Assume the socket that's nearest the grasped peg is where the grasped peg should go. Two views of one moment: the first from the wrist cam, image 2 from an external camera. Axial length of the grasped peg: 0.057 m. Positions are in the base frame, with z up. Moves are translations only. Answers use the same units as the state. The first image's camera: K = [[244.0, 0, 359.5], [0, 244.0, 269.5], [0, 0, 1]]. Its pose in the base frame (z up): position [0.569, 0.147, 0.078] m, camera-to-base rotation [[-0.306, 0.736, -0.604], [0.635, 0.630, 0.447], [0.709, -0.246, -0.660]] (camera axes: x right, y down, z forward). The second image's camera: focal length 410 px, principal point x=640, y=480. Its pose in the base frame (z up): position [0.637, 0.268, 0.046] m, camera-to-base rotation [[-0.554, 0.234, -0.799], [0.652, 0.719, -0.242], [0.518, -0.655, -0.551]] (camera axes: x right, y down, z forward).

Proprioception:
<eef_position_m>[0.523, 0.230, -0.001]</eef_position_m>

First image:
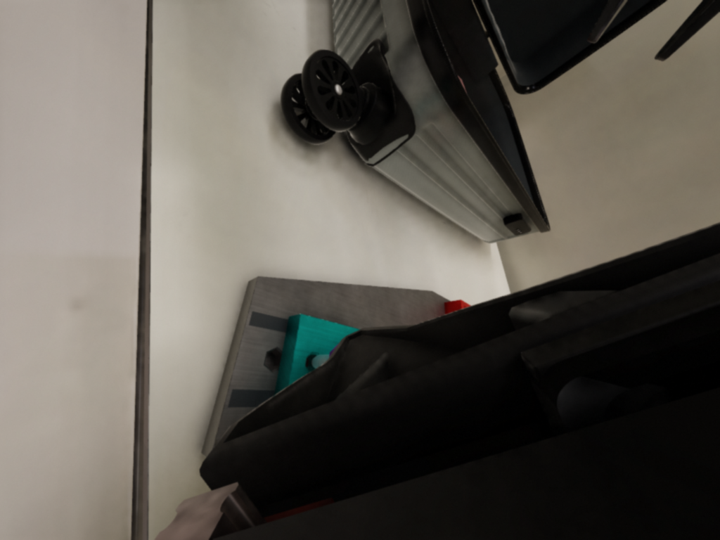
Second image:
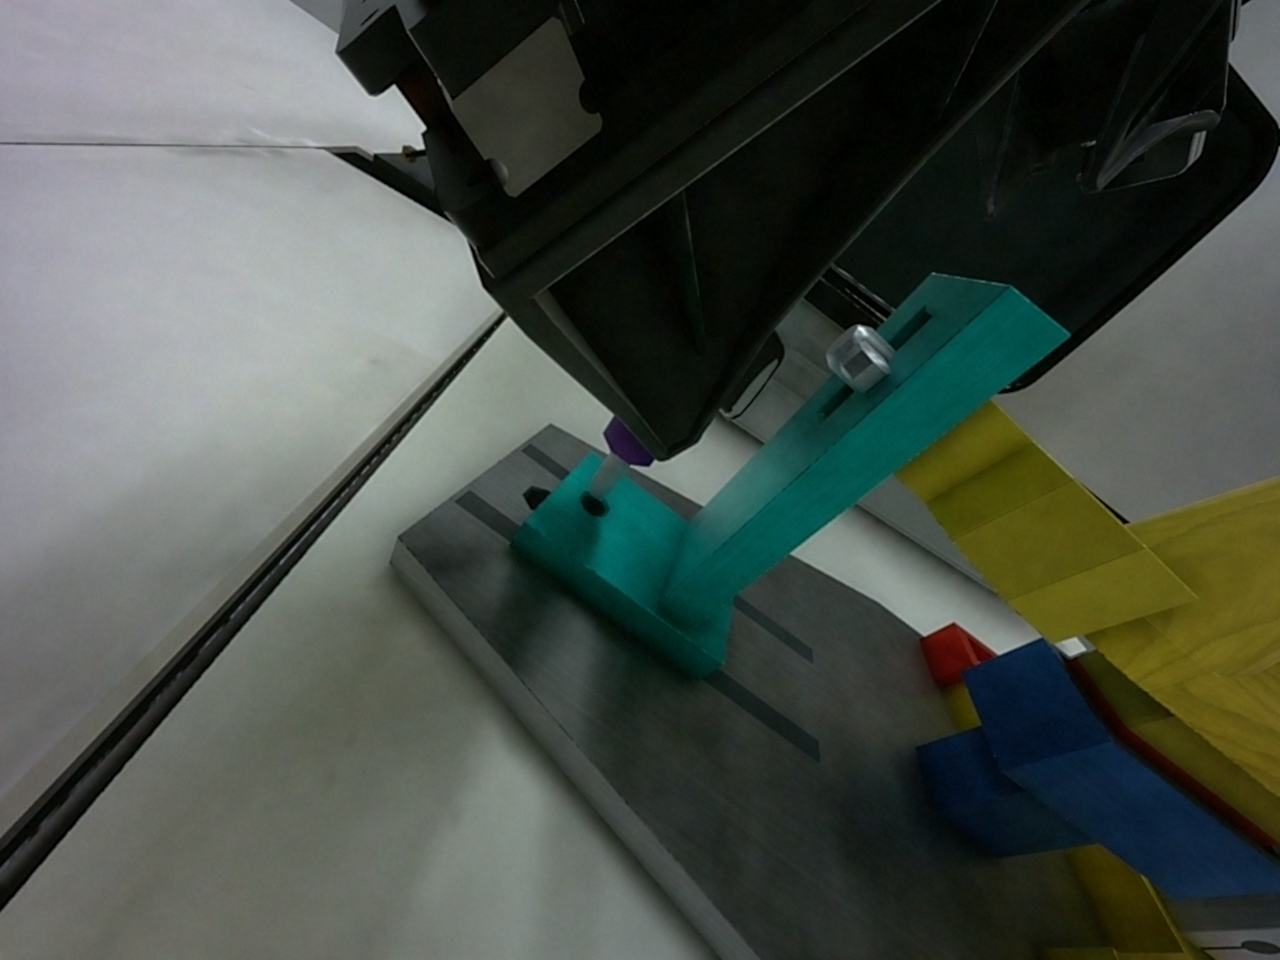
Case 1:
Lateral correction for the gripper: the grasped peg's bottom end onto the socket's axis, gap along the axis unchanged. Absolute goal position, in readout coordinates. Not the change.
[0.522, 0.232, -0.001]

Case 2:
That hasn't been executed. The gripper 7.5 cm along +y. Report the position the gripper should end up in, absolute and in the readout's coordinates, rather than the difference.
[0.523, 0.305, -0.001]
